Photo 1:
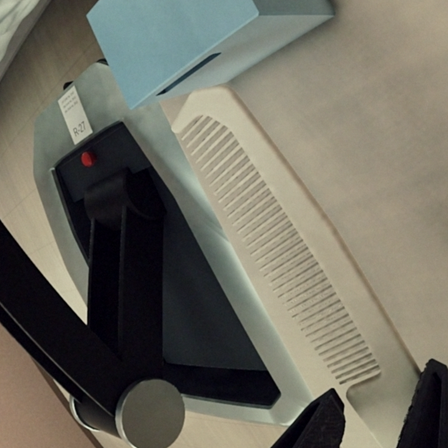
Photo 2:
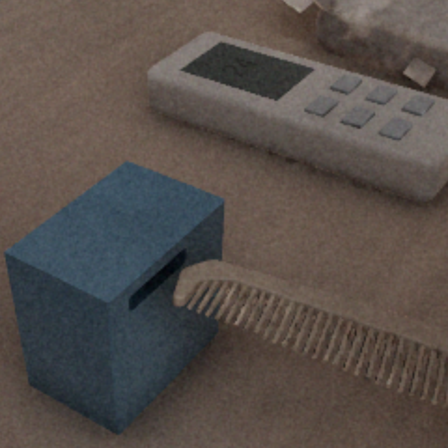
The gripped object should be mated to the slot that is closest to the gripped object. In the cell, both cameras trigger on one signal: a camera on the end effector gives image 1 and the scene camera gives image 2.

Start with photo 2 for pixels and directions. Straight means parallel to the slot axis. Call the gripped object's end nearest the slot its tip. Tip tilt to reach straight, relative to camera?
5° away from the camera.
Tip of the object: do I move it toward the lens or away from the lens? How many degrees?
Away from the lens, 5°
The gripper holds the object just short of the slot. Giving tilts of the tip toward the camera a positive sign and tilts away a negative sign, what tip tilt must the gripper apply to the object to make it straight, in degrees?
-5°
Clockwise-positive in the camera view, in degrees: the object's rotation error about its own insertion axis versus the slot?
9°
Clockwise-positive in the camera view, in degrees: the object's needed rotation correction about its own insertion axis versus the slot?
-9°
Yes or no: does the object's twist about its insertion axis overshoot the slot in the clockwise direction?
Yes
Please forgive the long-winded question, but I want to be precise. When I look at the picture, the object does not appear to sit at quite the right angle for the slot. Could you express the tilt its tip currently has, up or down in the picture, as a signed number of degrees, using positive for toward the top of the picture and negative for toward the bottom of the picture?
-4°
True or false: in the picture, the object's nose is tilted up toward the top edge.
False
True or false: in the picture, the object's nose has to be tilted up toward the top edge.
True
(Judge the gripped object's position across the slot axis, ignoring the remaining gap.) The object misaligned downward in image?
No
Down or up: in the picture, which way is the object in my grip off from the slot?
up
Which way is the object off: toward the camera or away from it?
Toward the camera, 0.8 mm.
